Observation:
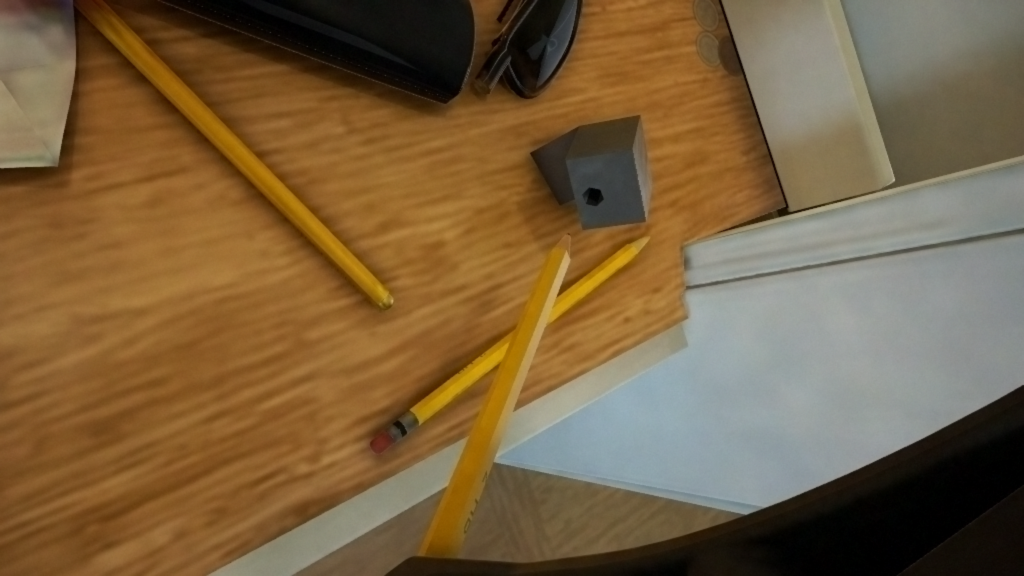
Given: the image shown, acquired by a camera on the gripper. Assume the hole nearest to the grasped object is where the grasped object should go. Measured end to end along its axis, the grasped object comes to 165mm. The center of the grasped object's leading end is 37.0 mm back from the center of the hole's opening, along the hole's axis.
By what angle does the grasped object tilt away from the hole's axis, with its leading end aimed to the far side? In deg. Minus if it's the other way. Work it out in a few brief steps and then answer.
If it were straight, the grasped object would be seen about 31° from end-on
It's seen about 34° from end-on
Its back end leans 34 - 31 = 3° to the far side, so its leading end points to the near side
So: -3
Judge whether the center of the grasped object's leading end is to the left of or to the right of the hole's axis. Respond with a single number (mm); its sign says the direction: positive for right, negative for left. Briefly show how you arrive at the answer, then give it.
Leading end at (568, 234), hole at (593, 196)
Gap along the axis ≈ 37.0 mm
Pushed straight in, it lands at (584, 187)
Its miss has a component of 11.0 px left
Scale that way ≈ 2.57 px/mm
Offset = 11.0 / 2.57 = 4.3 mm
So: -4.3
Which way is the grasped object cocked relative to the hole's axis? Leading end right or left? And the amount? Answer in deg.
right, 2°
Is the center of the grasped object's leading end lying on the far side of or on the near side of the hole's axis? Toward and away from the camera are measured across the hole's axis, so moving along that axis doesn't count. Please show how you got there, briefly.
Leading end at (568, 234), hole at (593, 196)
Gap along the axis ≈ 37.0 mm
Pushed straight in, it lands at (584, 187)
Its miss has a component of 7.0 px to the near side
Scale that way ≈ 2.3 px/mm
Offset = 7.0 / 2.3 = 3.0 mm
So: near side
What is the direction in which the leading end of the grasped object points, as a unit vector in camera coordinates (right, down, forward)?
[0.28, -0.58, 0.77]
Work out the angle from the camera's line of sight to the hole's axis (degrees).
28°
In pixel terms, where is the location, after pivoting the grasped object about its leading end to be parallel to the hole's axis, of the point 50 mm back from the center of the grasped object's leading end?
(539, 320)
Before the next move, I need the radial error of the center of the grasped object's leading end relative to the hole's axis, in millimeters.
5.2 mm
